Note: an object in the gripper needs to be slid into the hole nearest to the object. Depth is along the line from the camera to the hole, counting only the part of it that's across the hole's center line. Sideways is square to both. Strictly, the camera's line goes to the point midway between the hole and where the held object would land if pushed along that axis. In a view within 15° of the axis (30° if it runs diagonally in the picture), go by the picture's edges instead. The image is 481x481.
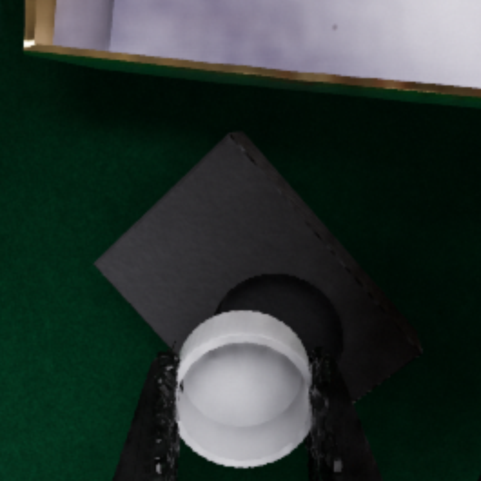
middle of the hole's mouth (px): [276, 338]
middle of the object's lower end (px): [242, 370]
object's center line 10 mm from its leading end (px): [243, 390]
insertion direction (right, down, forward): [0.18, -0.25, 0.95]
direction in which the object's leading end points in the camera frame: [0.00, -0.30, 0.95]
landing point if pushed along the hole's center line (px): [262, 330]

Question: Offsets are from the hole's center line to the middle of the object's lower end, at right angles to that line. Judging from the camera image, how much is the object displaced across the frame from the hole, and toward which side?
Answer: 4.4 mm toward the left

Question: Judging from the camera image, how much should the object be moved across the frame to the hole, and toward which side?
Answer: 4.4 mm toward the right

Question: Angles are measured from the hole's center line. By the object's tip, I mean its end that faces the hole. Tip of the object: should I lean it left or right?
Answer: Right.

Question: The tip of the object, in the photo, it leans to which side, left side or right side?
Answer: left

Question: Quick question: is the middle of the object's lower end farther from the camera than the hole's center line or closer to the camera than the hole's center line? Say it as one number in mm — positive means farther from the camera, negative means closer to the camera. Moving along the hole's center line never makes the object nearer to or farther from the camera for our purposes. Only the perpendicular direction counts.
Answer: -0.5
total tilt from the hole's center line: 11.1°
